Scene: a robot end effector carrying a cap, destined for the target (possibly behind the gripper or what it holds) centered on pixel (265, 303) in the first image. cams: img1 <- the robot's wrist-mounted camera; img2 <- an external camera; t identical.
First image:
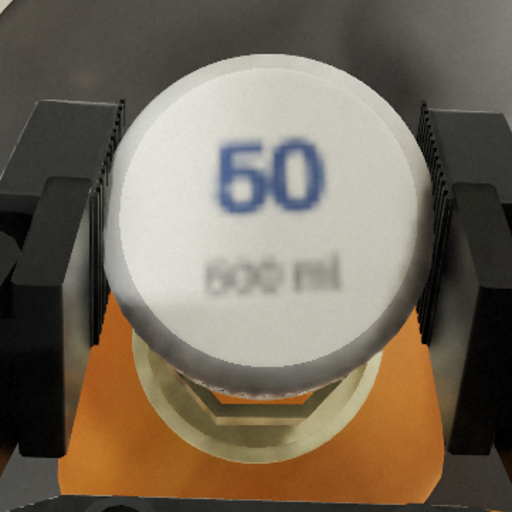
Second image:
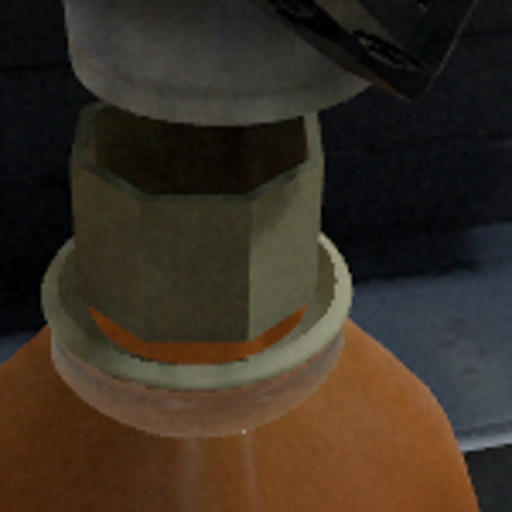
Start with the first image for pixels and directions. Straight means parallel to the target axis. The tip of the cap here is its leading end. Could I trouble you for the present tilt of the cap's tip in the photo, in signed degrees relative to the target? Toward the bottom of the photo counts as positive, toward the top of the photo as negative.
-3.1°

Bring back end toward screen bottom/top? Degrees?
Toward screen top, 3.1°

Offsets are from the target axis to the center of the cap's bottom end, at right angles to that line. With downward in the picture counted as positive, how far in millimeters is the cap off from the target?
-5 mm
